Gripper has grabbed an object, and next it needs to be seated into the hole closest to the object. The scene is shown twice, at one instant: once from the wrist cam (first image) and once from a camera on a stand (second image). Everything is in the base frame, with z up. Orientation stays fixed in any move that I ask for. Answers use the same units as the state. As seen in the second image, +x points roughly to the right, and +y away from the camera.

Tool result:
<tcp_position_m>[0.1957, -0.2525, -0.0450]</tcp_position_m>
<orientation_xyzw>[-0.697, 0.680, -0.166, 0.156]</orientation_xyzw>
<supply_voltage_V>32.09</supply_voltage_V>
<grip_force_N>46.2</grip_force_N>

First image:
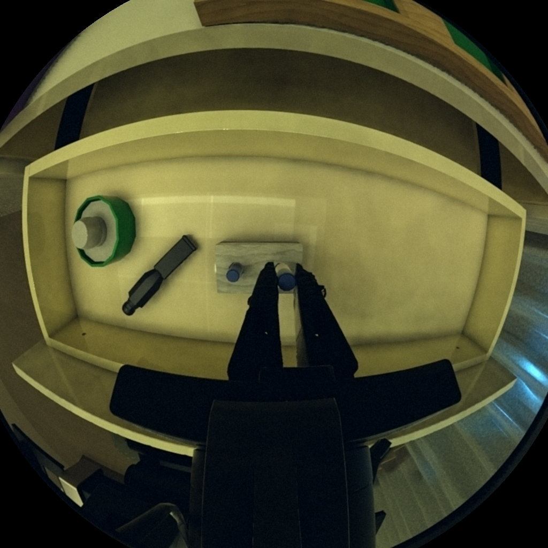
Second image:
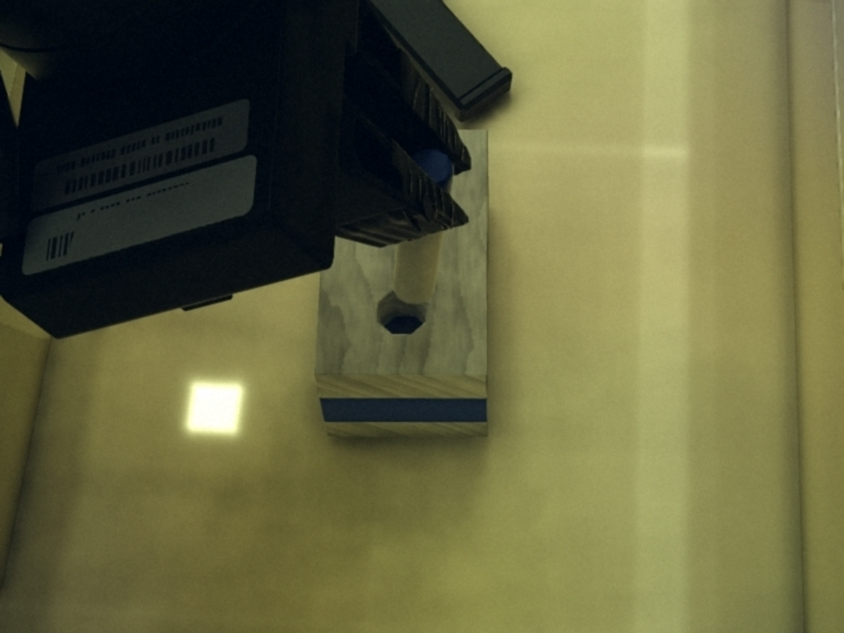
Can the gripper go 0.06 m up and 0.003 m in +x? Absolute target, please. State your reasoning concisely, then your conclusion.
Now at [0.1957, -0.2525, -0.0450]
Move by [0.0030, 0.0000, 0.0600]
x: 0.1957 + 0.0030 = 0.1987
y: -0.2525 + 0.0000 = -0.2525
z: -0.0450 + 0.0600 = 0.0150
Answer: [0.1987, -0.2525, 0.0150]
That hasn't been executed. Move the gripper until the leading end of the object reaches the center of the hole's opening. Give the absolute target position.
[0.1928, -0.2528, -0.0556]
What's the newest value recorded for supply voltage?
32.09 V
